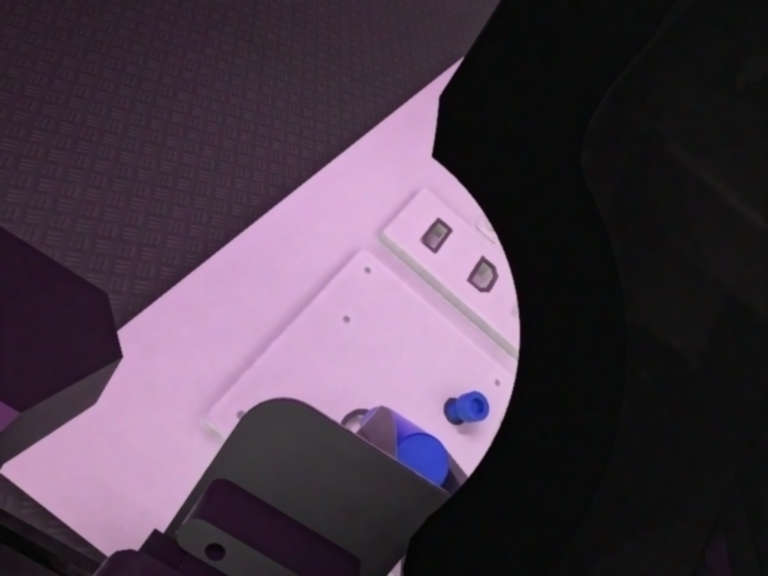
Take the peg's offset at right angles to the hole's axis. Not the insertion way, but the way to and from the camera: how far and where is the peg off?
1.0 mm too close to the camera
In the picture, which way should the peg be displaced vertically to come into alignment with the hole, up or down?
Down
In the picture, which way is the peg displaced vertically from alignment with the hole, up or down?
Up
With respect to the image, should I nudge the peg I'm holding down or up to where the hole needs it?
down
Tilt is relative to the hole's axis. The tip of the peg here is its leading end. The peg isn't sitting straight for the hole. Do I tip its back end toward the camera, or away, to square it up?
Away
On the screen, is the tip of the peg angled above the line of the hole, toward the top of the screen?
Yes
